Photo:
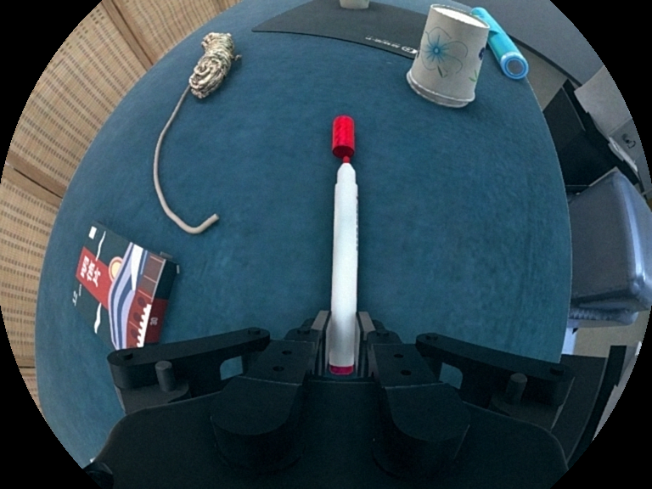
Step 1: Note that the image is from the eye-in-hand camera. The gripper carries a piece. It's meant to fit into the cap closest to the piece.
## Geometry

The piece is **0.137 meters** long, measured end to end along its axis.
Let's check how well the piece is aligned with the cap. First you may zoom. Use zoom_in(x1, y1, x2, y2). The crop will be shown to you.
zoom_in(280, 110, 380, 210)
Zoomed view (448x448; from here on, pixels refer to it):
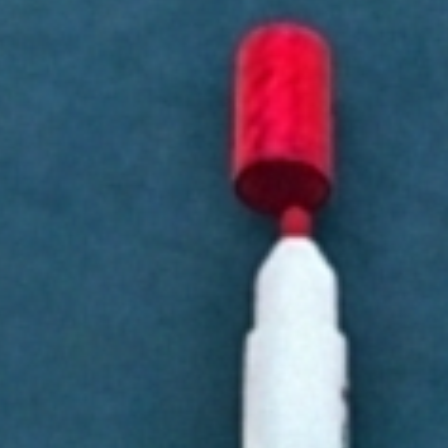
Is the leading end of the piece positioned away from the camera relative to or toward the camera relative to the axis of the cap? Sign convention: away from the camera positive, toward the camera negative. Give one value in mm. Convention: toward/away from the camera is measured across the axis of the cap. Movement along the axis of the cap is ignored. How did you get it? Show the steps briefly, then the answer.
Leading end at [296, 211], cap at [282, 189]
Gap along the axis ≈ 5.5 mm
Pushed straight in, it lands at [296, 183]
Its miss has a component of 6.0 px toward the camera
Scale that way ≈ 3.84 px/mm
Offset = 6.0 / 3.84 = 1.6 mm
Final answer: -1.6
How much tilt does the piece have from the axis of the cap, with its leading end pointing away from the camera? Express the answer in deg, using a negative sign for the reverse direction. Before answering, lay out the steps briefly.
If it were straight, the piece would be seen about 53° from end-on
It's seen about 53° from end-on
Its back end leans 53 - 53 = 0°
Final answer: 0
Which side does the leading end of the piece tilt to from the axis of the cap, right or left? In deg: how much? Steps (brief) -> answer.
Leading end at [296, 211]
30 mm back along its center line: [295, 380]
If it were straight, that would be at [294, 381]
The difference has a component of 1.6 px right
At about 7.04 px/mm, that's 1.6 / 7.04 = 0.2 mm
Its back end leans asin(0.2 / 30) = 0° that way
Final answer: 0°
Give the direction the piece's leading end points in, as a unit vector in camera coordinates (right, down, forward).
[0.04, -0.96, 0.27]
